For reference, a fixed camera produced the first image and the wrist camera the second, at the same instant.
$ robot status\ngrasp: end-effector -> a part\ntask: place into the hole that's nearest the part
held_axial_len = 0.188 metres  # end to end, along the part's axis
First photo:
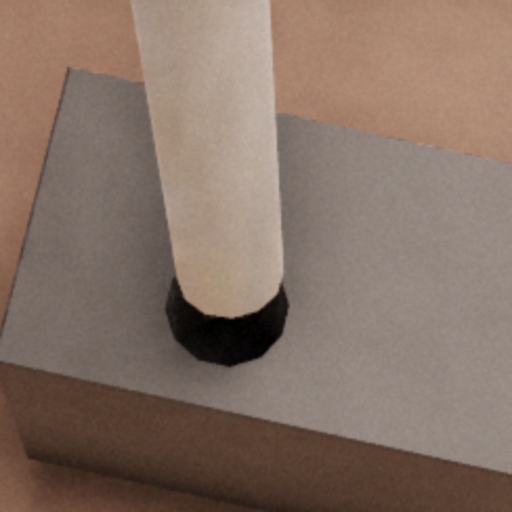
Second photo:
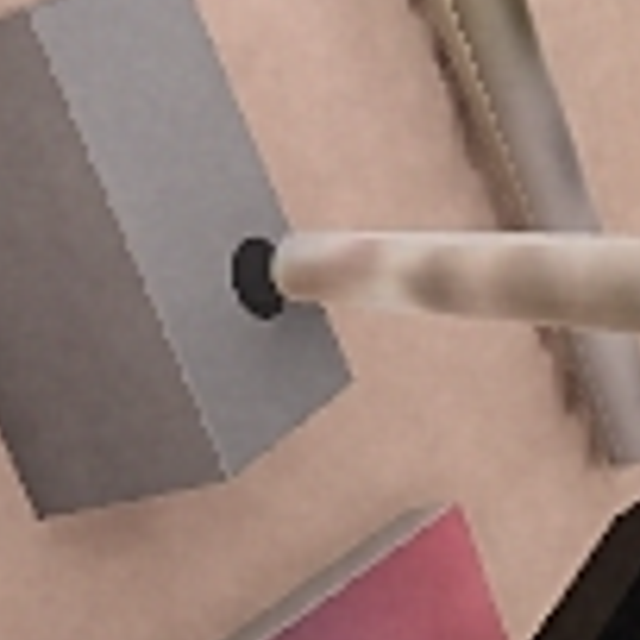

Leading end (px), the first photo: (230,274)
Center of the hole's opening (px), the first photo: (227,307)
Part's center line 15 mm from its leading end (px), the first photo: (217,152)
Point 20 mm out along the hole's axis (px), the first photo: (225,222)
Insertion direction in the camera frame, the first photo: [-0.02, 0.18, 0.98]
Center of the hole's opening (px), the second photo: (260,277)
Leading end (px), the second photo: (301,266)
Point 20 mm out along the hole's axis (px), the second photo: (388,243)
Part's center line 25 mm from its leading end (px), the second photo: (438,274)
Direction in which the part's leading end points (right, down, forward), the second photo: [-0.66, 0.04, 0.75]
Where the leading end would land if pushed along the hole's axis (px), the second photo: (257,278)
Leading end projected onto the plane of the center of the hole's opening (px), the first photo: (230,302)

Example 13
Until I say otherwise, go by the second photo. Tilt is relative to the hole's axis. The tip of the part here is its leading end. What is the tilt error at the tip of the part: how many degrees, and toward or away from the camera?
15° away from the camera

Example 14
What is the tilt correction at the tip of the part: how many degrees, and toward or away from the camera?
15° toward the camera

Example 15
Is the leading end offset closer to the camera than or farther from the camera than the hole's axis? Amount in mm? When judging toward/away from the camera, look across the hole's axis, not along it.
1 mm closer

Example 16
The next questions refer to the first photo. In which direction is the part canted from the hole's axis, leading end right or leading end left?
Right

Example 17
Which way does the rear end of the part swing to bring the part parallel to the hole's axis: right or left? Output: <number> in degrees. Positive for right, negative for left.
3
